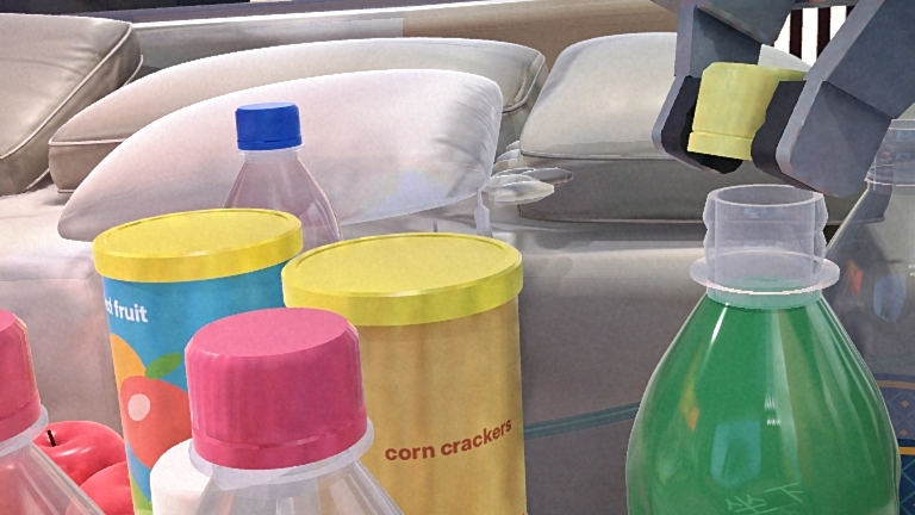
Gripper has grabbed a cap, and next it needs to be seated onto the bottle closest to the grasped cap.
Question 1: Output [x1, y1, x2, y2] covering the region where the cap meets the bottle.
[680, 40, 890, 250]
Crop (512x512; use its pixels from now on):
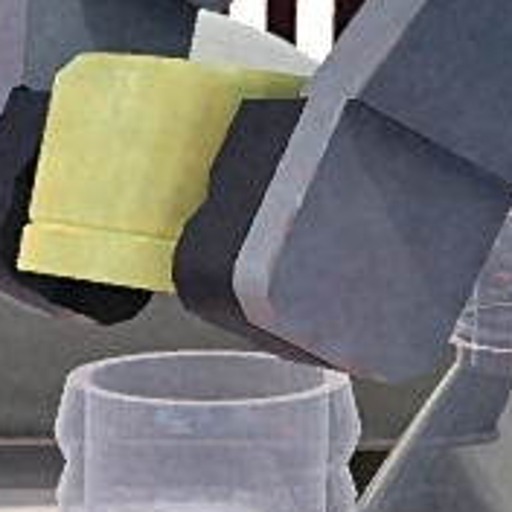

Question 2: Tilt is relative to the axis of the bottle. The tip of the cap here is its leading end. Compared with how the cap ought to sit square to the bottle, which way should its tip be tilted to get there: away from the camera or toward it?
Away from the camera

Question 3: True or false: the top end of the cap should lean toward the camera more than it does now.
True

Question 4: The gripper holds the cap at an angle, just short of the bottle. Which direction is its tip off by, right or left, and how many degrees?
Left, 9 degrees

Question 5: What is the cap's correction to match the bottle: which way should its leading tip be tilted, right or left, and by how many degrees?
Right, 9 degrees

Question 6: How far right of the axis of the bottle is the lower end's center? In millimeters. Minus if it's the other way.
-1.3

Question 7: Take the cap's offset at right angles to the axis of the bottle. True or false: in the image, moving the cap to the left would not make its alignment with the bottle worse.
False

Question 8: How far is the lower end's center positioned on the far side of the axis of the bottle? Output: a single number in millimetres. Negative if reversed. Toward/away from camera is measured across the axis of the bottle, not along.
-7.6
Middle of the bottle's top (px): (206, 376)
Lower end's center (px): (192, 295)
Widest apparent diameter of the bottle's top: 286 px
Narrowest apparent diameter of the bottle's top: 55 px
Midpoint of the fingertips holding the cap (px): (135, 332)
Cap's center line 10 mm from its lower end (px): (213, 183)
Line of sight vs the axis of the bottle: 78°
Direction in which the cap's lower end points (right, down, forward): [-0.15, 0.98, 0.13]
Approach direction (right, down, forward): [0.05, 0.97, 0.25]
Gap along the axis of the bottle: 9.0 mm
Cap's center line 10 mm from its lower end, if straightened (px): (194, 182)
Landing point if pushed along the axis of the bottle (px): (191, 393)
